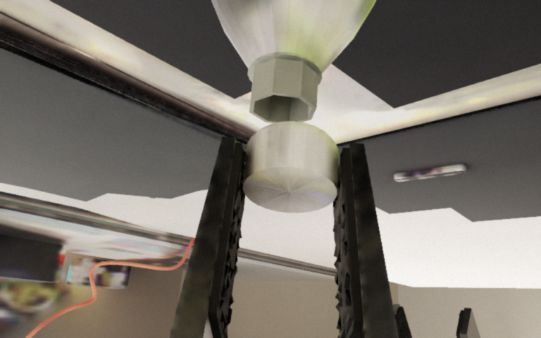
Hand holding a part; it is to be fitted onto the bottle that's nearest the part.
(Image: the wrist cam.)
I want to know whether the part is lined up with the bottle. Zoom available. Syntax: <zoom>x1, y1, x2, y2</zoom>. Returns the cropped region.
<zoom>220, 70, 410, 260</zoom>
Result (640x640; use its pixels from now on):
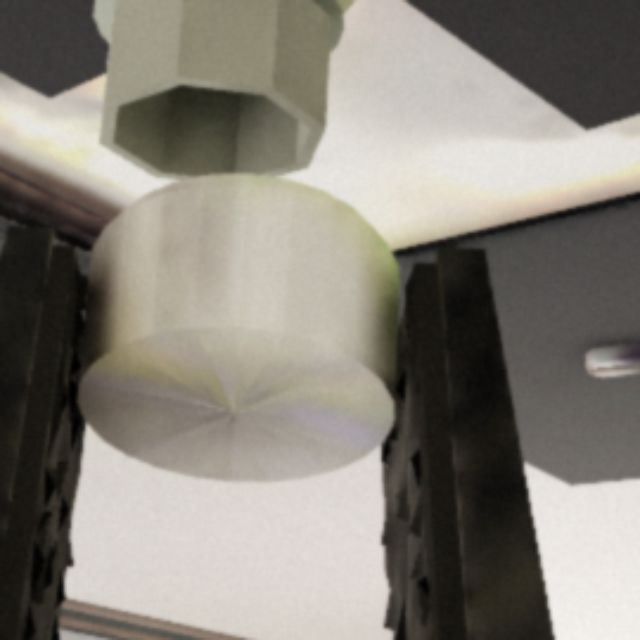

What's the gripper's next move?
Tilt the part's back end 12 degrees to the far side, pivoting on its leading end. Move the part 4.2 mm left and 4.0 mm to the far side. Then guide it straight on.

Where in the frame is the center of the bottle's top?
[210, 135]

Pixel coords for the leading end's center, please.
[244, 259]

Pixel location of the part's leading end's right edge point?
[393, 270]

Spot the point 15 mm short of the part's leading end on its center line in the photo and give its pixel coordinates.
[235, 398]

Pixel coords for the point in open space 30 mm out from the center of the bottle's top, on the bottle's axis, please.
[188, 422]

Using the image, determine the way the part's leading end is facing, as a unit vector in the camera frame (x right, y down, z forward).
[0.08, -0.85, 0.53]

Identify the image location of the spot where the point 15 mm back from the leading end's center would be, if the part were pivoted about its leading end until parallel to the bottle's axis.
[234, 412]

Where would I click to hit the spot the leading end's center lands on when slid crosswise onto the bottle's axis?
[200, 272]

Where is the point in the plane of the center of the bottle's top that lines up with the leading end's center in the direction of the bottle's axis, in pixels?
[253, 119]
